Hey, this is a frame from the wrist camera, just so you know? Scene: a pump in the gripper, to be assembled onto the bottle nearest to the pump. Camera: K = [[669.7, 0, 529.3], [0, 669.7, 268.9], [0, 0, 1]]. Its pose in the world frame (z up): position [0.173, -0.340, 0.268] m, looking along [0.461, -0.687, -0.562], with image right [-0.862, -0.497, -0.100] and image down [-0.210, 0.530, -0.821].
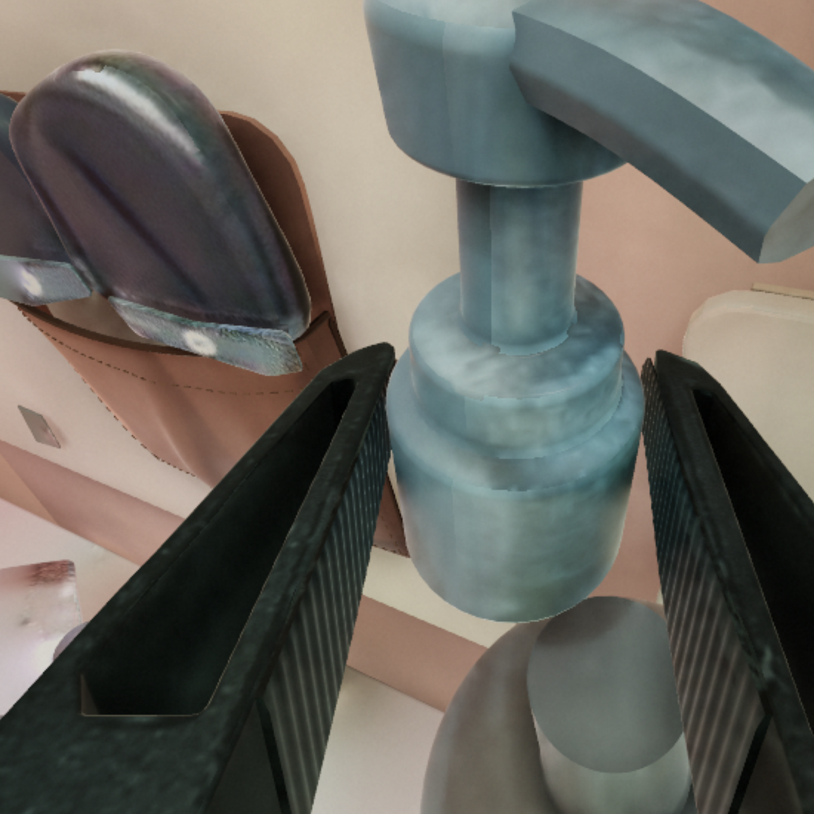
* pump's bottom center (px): (513, 516)
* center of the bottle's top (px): (609, 675)
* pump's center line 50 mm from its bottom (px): (519, 201)
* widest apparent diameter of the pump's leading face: 217 px
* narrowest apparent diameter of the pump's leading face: 194 px
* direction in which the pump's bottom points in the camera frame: [-0.02, 0.80, 0.59]
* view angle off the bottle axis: 24 deg
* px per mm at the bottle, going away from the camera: 7.5
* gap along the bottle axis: 23.5 mm
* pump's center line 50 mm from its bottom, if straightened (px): (454, 194)
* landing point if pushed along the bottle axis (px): (530, 608)
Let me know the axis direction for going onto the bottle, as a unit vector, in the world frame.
[0.00, 0.00, -1.00]
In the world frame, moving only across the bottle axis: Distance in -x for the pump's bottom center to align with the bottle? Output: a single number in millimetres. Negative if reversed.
+15.0
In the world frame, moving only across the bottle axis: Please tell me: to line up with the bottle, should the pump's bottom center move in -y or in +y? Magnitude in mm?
+y, 3.4 mm
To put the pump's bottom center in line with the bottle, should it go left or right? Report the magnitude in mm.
right, 10.3 mm
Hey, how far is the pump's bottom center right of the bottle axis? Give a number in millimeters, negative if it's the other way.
-10.3
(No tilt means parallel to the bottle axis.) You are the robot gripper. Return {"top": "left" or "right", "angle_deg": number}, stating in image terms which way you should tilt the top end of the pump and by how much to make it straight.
{"top": "left", "angle_deg": 7}
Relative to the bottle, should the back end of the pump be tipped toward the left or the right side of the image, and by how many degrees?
Toward the left side, 7 degrees
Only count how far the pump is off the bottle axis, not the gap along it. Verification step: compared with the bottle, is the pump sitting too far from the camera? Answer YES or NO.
YES
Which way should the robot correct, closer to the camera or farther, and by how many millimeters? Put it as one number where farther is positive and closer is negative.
-11.4 mm
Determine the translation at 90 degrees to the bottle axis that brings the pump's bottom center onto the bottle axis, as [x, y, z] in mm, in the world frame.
[-15.0, 3.4, 0.0]
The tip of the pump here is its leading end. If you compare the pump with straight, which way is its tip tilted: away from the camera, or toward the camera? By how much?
Away from the camera, 3 degrees
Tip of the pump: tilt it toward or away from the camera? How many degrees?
Toward, 3°
